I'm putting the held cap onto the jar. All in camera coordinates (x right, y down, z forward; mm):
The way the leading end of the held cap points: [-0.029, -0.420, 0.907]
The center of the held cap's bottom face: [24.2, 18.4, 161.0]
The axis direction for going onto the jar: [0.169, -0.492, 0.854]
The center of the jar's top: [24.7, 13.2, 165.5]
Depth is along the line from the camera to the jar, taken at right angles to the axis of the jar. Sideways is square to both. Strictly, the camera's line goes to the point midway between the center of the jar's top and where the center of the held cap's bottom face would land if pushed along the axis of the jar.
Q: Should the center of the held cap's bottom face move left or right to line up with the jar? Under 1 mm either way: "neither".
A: neither

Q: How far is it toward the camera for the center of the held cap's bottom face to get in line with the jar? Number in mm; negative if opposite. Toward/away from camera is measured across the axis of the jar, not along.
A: +2.3

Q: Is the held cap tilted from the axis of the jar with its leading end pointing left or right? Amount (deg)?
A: 11.4° left

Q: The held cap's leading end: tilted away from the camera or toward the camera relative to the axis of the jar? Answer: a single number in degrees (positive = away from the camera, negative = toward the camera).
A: +5.0
